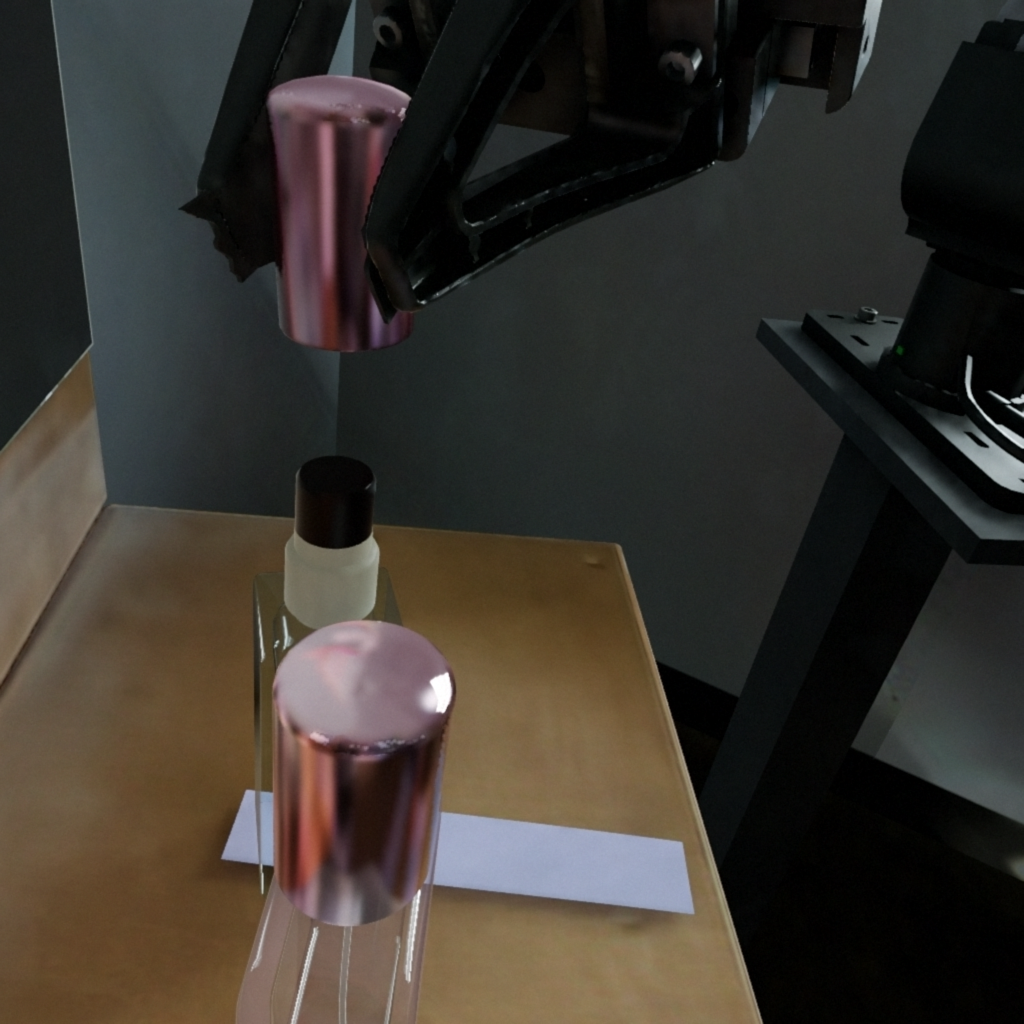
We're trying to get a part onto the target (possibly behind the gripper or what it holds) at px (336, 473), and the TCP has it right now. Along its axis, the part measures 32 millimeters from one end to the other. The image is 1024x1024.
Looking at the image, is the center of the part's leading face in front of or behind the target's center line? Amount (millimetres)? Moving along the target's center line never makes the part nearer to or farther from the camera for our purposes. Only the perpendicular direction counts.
In front, 0.6 mm
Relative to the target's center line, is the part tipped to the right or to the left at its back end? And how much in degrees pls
Left, 3.7°
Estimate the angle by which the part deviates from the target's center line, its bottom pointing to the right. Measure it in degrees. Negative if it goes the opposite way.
3.7
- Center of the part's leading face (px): [347, 325]
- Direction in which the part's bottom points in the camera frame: [-0.08, 0.83, 0.55]
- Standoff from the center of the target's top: 25.2 mm
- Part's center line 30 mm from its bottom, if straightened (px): [358, 99]
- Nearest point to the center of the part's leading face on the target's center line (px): [343, 323]
